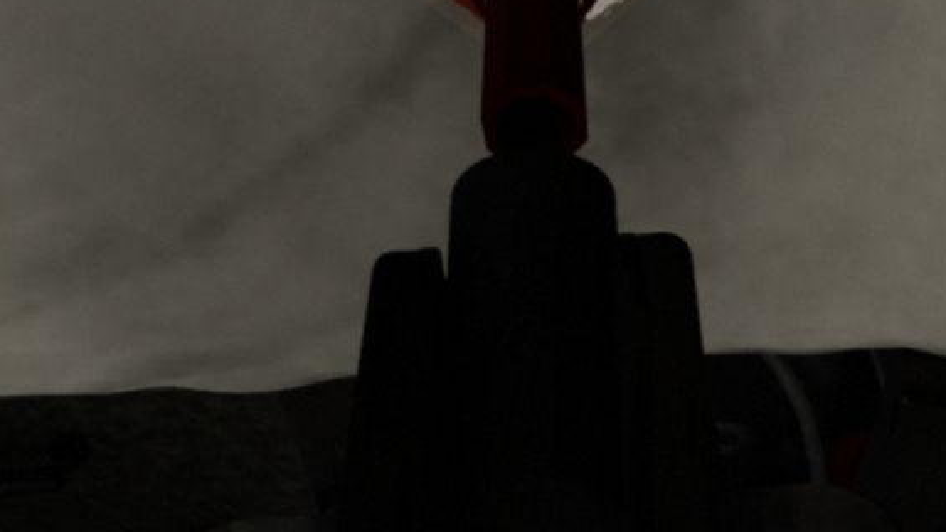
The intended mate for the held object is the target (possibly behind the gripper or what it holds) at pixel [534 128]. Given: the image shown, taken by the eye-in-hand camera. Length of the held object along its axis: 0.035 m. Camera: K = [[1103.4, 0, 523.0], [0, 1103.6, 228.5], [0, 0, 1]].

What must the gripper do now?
Tilt the held object's back end 9° nearer to the camera, pivoting on its leading end. Shift the held object 4 mm further from the camera. Then slide it straight on.
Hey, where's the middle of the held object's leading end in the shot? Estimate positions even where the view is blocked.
(533, 200)
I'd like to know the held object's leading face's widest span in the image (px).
164
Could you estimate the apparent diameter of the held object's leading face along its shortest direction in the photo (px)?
103
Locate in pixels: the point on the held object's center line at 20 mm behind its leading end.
(534, 371)
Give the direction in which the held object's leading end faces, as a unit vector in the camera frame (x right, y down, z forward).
[0.00, -0.80, 0.60]
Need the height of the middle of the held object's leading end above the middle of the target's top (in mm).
16
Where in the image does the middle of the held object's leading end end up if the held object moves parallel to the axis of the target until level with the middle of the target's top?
(532, 103)
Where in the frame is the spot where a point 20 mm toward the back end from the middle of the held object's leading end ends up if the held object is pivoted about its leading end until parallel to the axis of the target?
(533, 351)
